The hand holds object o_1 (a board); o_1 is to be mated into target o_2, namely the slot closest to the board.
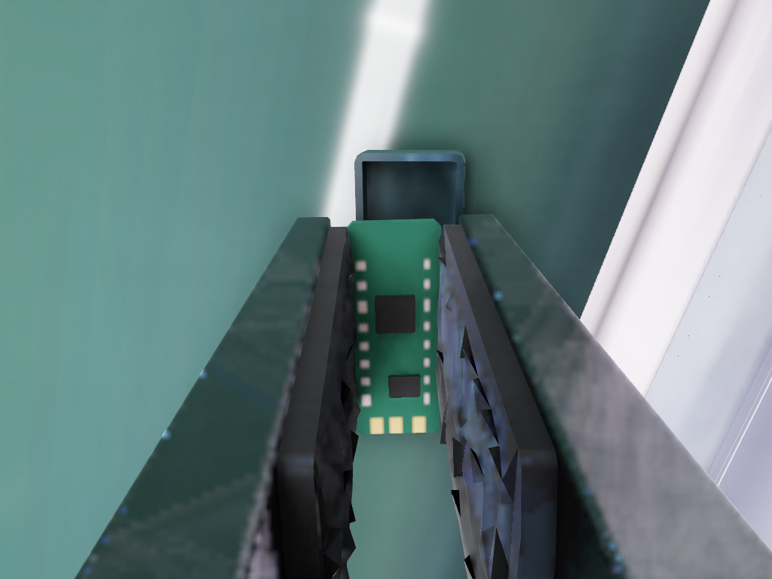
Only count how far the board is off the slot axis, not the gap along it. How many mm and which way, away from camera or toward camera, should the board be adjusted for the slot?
3.3 mm toward the camera.

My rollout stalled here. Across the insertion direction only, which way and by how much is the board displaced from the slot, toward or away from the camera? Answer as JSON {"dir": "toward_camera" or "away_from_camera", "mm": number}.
{"dir": "away_from_camera", "mm": 3.3}

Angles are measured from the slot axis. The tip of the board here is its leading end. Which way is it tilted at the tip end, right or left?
left
